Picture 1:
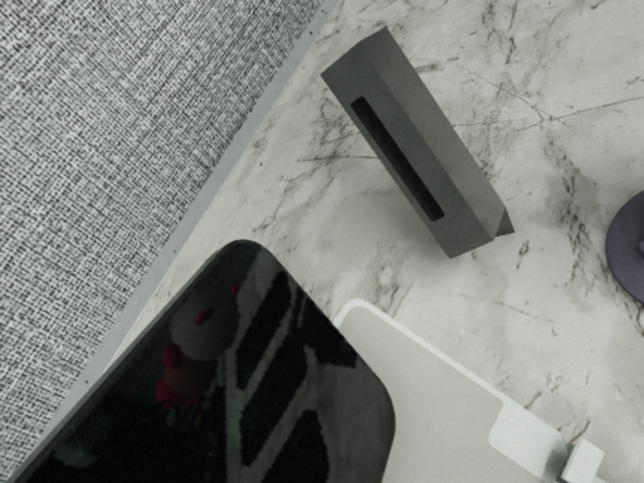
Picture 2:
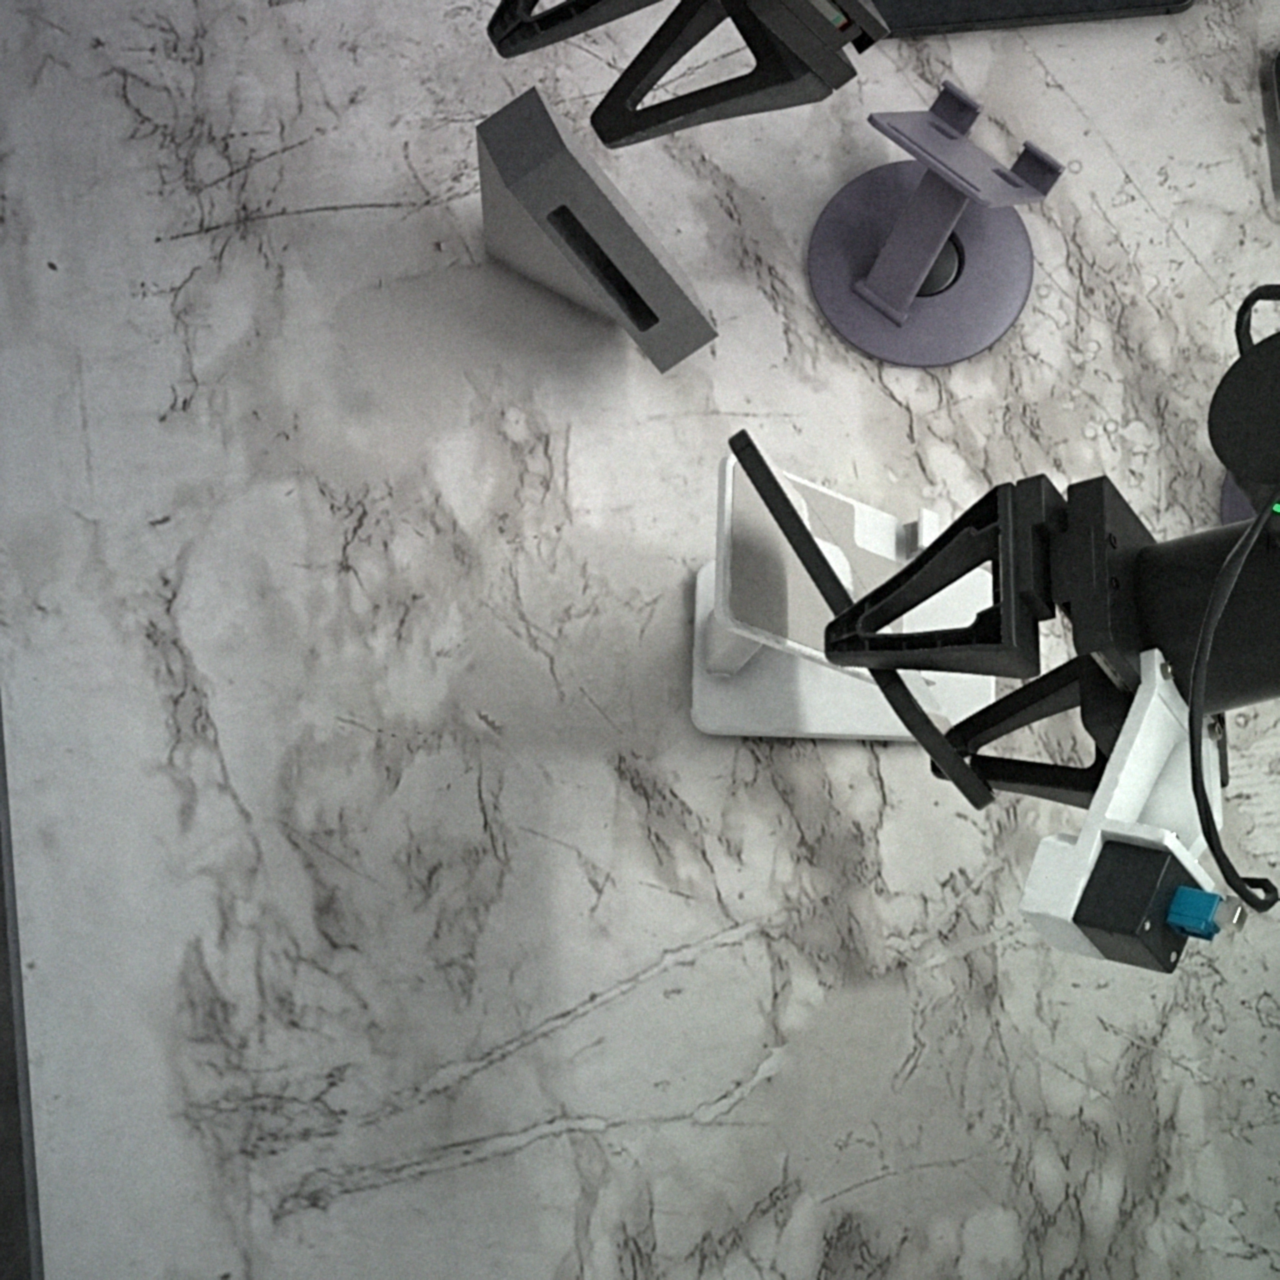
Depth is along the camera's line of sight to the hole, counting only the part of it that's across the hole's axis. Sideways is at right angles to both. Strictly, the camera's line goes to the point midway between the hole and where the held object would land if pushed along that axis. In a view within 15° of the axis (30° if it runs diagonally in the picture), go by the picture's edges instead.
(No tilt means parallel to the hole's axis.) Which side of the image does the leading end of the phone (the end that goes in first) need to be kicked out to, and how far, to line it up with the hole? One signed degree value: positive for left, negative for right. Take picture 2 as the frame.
-3°

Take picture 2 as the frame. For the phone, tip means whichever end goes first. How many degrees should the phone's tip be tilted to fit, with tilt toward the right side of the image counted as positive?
3°

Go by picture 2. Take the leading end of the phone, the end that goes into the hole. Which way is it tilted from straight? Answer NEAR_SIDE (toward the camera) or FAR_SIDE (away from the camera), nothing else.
NEAR_SIDE

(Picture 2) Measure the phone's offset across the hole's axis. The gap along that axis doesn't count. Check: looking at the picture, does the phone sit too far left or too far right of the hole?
Too far right
